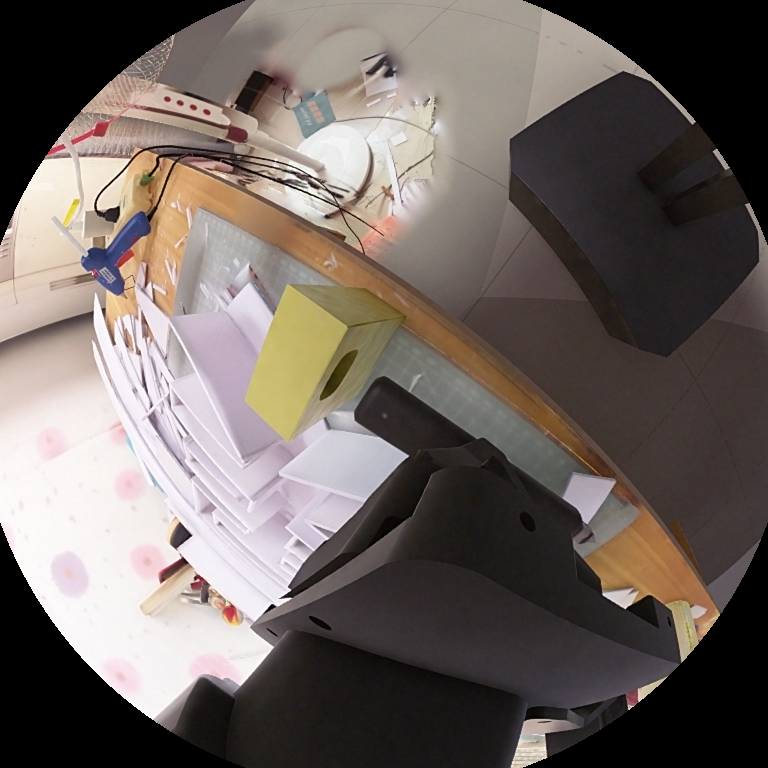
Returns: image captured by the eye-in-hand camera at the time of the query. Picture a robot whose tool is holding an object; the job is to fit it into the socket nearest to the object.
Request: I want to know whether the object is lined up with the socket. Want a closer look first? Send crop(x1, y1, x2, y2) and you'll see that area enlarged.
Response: crop(300, 340, 460, 500)
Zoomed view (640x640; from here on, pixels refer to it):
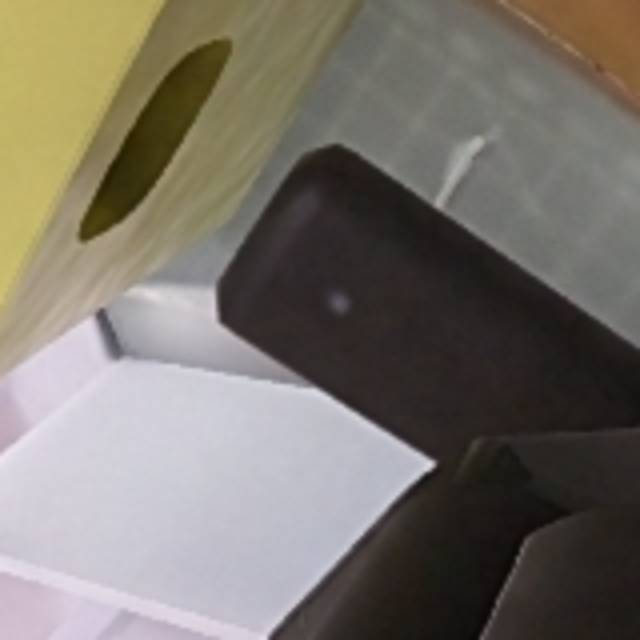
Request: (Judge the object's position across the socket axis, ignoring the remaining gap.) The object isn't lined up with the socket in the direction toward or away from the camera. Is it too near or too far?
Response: Too far
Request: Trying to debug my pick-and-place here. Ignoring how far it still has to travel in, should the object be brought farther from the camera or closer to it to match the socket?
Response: Closer
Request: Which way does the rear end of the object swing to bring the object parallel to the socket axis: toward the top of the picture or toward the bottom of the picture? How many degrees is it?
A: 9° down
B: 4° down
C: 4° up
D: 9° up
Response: B
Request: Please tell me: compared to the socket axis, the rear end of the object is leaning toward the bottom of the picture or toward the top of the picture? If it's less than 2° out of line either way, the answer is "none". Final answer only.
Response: up
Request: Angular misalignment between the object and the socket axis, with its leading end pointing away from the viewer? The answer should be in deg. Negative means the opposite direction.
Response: -8
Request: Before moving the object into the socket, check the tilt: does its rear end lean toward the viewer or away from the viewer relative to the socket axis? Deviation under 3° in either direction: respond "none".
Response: away
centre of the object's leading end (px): (258, 220)
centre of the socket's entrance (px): (154, 141)
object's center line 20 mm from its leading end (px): (410, 321)
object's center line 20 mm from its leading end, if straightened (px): (403, 333)
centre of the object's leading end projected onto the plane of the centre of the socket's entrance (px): (166, 148)
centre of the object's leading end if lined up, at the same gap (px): (250, 217)
